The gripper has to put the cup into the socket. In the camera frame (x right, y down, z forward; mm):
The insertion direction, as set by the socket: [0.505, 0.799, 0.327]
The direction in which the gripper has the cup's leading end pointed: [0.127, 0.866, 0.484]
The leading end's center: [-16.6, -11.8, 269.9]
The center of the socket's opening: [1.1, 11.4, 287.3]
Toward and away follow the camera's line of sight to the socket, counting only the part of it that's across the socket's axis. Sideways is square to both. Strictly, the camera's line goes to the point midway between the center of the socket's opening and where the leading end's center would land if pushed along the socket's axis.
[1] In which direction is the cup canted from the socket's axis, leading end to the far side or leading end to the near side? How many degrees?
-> Far side, 13°

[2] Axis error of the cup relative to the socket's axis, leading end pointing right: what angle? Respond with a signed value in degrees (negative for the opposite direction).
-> -21

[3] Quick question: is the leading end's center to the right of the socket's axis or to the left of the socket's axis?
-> Left

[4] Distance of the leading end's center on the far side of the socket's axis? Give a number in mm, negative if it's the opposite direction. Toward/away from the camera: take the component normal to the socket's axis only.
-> -6.9
